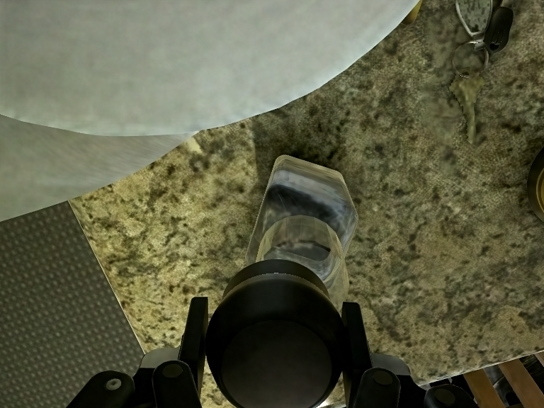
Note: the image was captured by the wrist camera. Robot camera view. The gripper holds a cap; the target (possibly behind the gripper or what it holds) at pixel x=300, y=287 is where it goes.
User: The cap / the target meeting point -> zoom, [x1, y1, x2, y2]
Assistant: [200, 198, 410, 408]
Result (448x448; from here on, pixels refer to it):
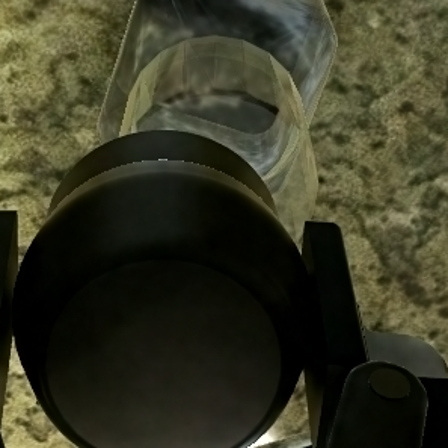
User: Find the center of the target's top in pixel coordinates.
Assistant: (213, 190)
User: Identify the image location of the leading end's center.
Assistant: (162, 239)
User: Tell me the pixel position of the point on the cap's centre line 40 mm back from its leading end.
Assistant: (163, 357)
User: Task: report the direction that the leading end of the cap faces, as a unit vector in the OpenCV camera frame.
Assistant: [0.00, -0.27, 0.96]
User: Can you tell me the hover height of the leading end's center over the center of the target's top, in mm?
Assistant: 13 mm
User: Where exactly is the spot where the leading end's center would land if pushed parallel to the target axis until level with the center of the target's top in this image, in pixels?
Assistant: (165, 210)
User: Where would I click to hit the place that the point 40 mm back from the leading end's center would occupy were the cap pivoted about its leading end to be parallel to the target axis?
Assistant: (149, 355)
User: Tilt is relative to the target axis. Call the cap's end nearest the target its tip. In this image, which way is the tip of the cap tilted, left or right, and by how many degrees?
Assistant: Left, 3 degrees
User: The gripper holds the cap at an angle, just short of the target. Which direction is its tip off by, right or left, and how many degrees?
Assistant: Left, 3 degrees
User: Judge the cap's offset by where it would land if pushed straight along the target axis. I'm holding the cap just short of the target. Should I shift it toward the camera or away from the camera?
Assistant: I should shift it toward the camera.
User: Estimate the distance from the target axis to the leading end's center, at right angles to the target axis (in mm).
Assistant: 11 mm
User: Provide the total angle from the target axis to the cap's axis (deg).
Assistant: 3 degrees
